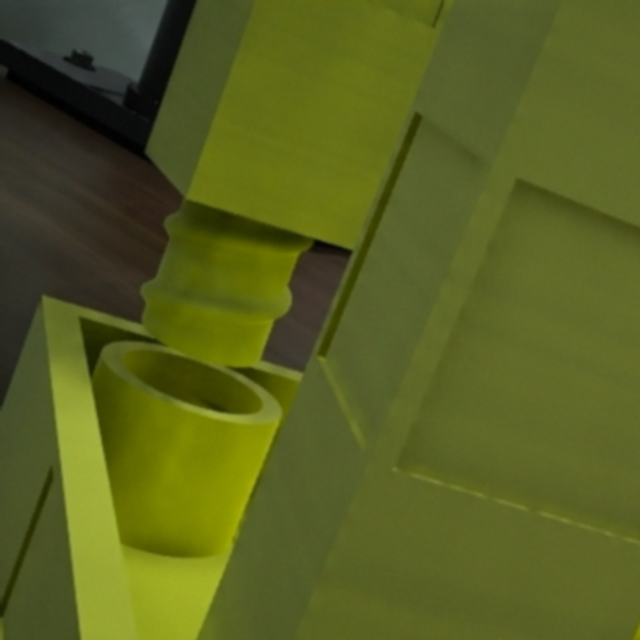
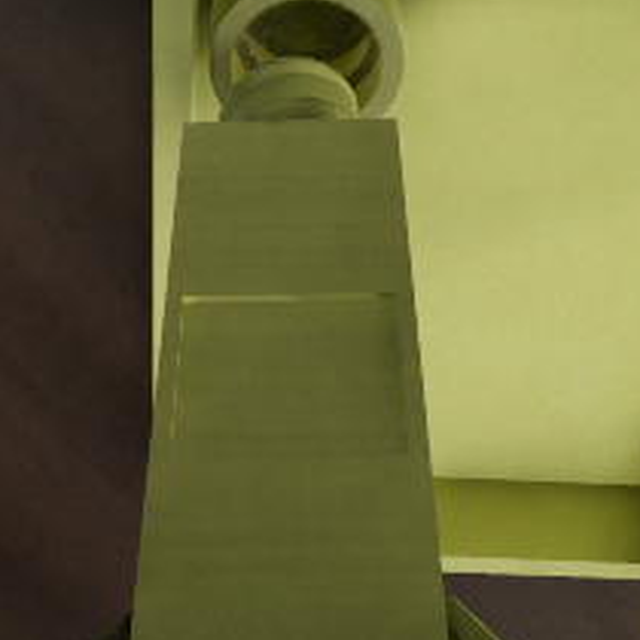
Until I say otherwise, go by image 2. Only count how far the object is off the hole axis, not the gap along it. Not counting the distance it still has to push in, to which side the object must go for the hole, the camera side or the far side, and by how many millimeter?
To the camera side, 2.7 mm.
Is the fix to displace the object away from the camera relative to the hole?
No
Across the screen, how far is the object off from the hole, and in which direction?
2.4 mm to the left
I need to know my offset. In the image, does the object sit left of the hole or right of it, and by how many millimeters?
Left of it, 2.4 mm
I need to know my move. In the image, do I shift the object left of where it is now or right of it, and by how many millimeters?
Right of it, 2.4 mm
